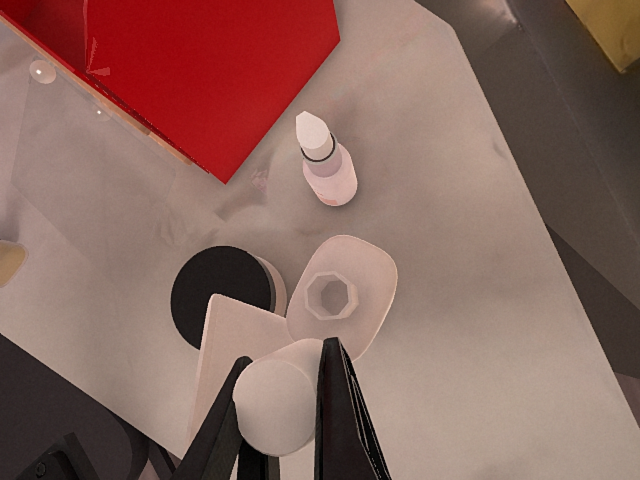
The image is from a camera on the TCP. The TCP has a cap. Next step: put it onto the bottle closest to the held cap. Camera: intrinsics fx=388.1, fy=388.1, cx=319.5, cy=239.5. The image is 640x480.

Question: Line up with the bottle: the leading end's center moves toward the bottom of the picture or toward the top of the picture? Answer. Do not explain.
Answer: up

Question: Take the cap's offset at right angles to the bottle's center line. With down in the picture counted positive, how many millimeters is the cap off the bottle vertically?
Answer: 28.5 mm

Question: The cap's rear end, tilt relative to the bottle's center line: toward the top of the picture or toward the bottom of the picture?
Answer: down

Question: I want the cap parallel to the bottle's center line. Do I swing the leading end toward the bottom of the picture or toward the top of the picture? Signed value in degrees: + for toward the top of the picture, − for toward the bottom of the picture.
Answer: -2

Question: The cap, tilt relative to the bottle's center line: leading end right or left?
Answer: right

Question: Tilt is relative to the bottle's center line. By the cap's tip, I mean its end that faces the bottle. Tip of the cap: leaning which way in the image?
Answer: Right

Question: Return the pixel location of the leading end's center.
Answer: (311, 376)

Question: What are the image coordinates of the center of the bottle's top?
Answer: (327, 295)

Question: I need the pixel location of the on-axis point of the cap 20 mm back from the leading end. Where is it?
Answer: (293, 391)

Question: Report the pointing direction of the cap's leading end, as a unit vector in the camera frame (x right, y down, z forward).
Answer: [0.24, 0.13, 0.96]

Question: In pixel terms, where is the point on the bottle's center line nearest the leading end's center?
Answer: (318, 293)

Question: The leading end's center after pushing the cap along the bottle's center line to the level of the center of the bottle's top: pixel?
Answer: (321, 368)

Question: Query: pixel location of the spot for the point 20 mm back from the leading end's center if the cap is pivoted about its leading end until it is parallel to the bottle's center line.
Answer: (297, 388)
